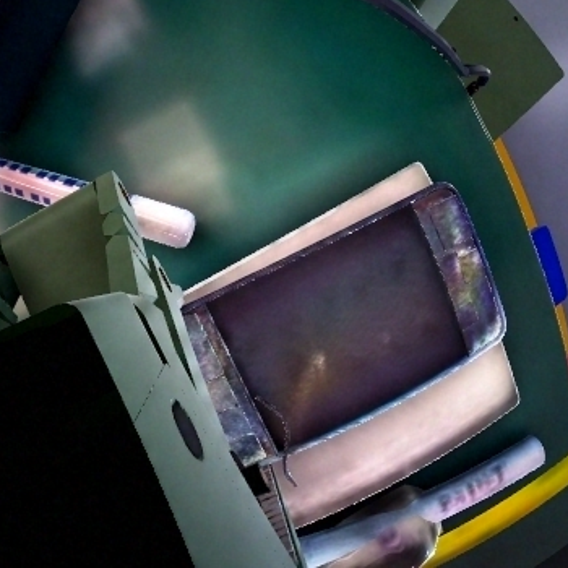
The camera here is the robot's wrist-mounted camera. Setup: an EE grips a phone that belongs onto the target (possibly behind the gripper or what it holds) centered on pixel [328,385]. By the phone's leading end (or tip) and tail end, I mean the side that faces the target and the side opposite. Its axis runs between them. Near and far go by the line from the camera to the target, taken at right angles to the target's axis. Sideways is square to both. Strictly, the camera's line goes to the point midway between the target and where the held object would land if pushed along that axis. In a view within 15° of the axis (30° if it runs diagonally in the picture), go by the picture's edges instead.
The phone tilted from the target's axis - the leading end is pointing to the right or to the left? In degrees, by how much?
left, 3°

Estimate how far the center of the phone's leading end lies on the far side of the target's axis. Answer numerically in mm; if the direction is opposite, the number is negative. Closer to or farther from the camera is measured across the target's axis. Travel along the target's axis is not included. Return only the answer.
-20.2

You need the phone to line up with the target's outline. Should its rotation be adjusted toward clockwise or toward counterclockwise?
It should be adjusted toward counterclockwise.

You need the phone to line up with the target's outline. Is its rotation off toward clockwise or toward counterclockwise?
It's off toward clockwise.

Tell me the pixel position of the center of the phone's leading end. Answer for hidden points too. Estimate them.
(309, 349)

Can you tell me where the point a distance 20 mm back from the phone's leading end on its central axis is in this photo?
(318, 361)

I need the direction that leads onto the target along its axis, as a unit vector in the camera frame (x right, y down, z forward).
[0.12, -0.02, 0.99]

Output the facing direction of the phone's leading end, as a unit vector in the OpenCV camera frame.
[0.08, 0.00, 1.00]

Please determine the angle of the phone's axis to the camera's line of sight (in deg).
16°

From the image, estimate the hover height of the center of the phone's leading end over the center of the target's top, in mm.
5.7 mm

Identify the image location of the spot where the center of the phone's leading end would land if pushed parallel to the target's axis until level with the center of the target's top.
(308, 345)

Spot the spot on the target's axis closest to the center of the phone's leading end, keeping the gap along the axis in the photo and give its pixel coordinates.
(330, 390)

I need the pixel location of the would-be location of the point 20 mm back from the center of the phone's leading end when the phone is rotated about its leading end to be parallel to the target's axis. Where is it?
(315, 362)
